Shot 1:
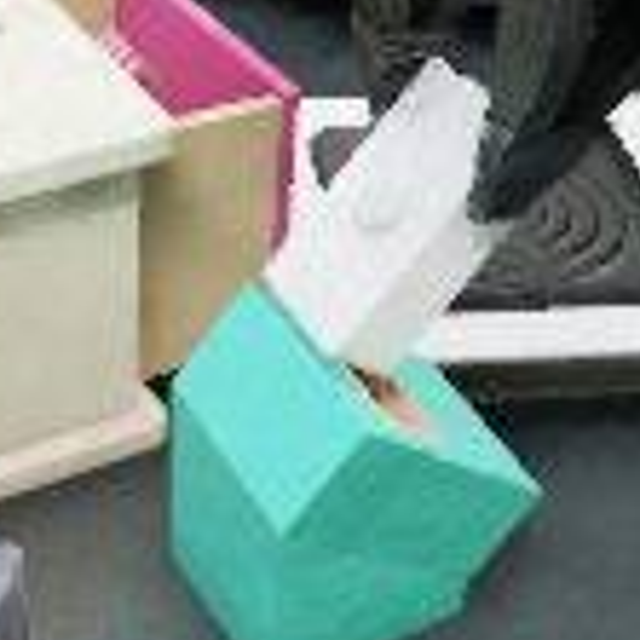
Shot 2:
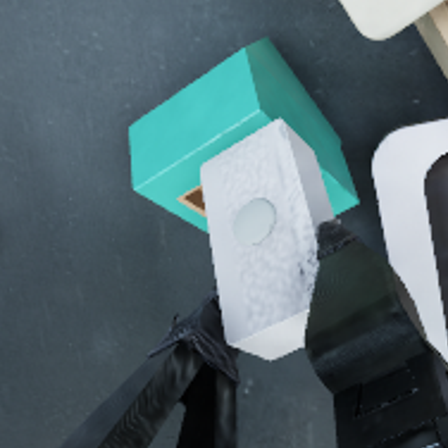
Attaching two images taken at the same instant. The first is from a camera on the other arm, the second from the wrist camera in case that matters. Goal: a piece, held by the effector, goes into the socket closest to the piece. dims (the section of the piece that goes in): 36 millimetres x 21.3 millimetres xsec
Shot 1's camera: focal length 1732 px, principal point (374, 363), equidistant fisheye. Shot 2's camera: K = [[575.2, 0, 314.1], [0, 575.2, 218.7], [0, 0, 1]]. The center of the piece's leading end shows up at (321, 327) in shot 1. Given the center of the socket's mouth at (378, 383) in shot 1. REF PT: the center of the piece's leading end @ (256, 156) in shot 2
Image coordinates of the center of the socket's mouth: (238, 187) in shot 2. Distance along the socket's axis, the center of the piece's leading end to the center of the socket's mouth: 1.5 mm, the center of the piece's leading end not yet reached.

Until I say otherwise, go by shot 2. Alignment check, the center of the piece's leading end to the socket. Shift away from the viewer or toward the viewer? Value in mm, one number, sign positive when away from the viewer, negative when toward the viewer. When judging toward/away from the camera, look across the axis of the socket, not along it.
18

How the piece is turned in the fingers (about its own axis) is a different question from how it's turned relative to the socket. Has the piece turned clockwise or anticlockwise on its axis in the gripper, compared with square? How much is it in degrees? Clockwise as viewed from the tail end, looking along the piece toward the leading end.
0 degrees

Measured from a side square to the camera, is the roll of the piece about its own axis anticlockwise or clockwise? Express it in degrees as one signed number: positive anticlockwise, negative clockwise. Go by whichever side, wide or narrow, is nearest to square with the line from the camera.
26

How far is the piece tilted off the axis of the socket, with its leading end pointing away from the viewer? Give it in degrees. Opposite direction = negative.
-1

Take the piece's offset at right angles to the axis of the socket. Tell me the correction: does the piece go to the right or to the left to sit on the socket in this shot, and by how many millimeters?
To the left, 9 millimeters

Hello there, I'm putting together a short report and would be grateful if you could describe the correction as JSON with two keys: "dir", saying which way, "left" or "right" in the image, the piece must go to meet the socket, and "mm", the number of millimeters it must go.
{"dir": "left", "mm": 9}
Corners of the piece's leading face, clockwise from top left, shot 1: (260, 273), (314, 297), (382, 382), (328, 359)
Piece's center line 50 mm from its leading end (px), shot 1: (447, 173)
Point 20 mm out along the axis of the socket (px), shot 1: (428, 322)
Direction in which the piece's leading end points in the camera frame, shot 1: [-0.62, 0.75, 0.25]
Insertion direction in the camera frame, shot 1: [-0.61, 0.75, 0.25]
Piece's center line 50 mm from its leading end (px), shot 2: (283, 274)
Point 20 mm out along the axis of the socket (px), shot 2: (246, 229)
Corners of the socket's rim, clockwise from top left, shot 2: (182, 197), (260, 150), (292, 178), (219, 220)
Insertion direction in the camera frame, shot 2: [-0.23, -0.80, 0.56]
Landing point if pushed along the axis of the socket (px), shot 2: (256, 153)
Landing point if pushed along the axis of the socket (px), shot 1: (317, 331)

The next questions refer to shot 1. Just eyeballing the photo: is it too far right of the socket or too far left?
It's too far left.
